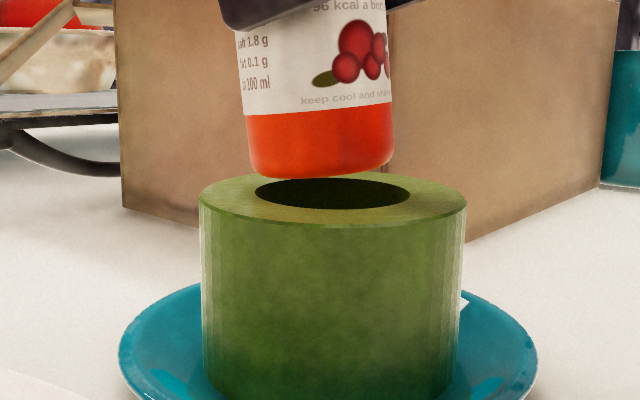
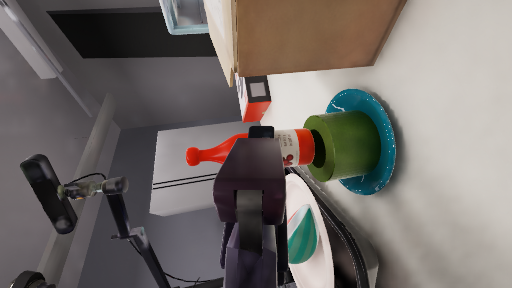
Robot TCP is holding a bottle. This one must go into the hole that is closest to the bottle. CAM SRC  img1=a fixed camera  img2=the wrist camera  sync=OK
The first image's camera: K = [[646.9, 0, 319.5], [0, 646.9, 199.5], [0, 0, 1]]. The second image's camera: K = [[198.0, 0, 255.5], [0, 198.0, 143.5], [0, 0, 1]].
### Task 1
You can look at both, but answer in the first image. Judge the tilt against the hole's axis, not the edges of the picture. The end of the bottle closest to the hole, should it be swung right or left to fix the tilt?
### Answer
It should be swung left.
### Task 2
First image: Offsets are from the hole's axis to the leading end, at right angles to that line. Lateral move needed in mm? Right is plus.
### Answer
2.3 mm
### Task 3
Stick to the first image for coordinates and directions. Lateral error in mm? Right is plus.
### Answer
-2.3 mm
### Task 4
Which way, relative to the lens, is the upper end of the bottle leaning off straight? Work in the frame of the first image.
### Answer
Away from the lens
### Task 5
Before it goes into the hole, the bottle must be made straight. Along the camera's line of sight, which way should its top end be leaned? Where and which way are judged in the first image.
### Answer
Toward the camera
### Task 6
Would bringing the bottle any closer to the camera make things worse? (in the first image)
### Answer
No
